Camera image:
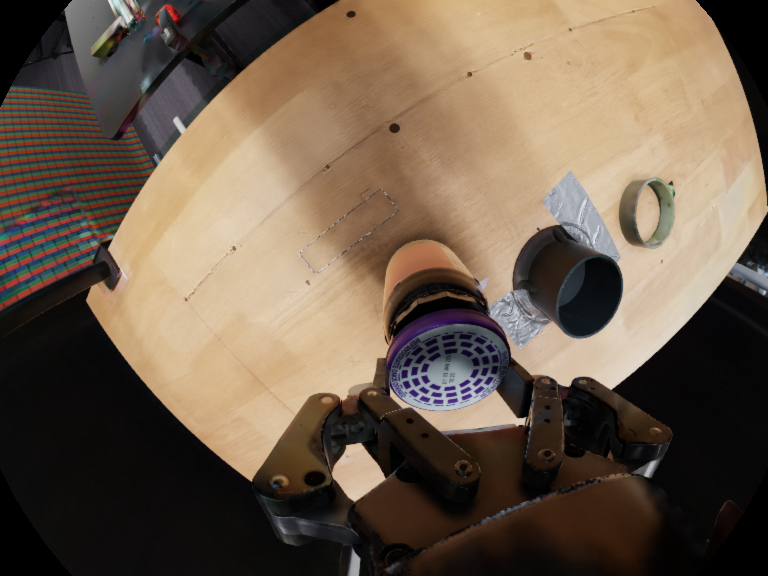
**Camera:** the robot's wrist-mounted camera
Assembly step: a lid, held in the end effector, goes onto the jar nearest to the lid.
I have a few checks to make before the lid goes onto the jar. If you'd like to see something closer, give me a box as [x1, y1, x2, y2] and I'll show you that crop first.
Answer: [340, 260, 520, 440]
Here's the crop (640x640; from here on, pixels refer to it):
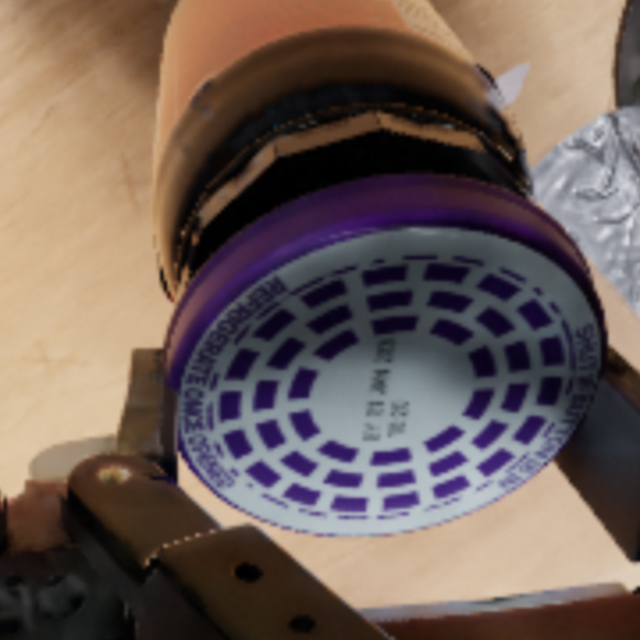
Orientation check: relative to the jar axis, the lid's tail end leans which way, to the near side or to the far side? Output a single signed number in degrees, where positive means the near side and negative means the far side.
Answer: -8
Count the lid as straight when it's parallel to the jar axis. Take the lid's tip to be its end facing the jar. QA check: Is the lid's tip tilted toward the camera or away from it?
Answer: The tip is tilted 8° toward the camera.
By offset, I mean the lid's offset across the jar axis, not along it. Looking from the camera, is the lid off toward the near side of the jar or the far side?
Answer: Far side
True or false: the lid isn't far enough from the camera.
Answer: False
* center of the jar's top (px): [372, 312]
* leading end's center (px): [384, 358]
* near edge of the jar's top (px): [321, 139]
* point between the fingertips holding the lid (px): [363, 386]
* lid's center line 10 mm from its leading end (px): [395, 405]
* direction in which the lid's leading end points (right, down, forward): [0.01, -0.47, 0.88]
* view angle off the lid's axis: 44°
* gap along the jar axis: 0.007 m
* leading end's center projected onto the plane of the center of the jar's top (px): [377, 334]
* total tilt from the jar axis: 8°
